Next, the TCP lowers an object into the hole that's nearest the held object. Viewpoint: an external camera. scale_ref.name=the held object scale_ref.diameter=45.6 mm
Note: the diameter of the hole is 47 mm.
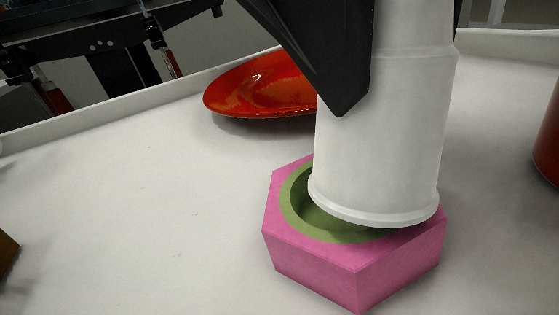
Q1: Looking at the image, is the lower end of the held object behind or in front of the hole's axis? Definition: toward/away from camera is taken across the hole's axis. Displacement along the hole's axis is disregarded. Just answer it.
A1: in front
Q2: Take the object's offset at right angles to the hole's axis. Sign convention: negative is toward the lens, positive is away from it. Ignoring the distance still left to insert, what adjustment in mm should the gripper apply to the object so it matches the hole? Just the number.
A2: 10.5
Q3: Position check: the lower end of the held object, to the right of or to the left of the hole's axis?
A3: right
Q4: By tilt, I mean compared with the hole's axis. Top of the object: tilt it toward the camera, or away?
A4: Toward
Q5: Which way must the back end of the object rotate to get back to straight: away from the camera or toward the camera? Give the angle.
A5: Toward the camera, 11°
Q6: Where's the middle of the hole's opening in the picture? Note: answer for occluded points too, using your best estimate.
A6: (342, 189)
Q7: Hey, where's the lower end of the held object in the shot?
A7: (368, 189)
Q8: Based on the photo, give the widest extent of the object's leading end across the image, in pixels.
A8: 131 px
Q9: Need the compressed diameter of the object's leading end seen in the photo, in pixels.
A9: 63 px
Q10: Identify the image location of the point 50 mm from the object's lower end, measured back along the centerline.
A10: (385, 45)
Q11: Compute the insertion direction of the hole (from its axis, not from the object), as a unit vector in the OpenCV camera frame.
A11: [0.21, 0.82, 0.54]
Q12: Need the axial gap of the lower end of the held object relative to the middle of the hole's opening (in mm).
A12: 8.5 mm
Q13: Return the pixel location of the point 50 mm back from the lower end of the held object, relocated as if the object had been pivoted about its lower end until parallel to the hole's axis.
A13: (363, 52)
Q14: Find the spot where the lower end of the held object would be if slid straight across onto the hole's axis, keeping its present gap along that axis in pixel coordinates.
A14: (341, 173)
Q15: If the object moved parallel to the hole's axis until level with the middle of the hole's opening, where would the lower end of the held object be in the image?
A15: (369, 206)
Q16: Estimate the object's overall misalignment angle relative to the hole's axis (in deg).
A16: 14 degrees
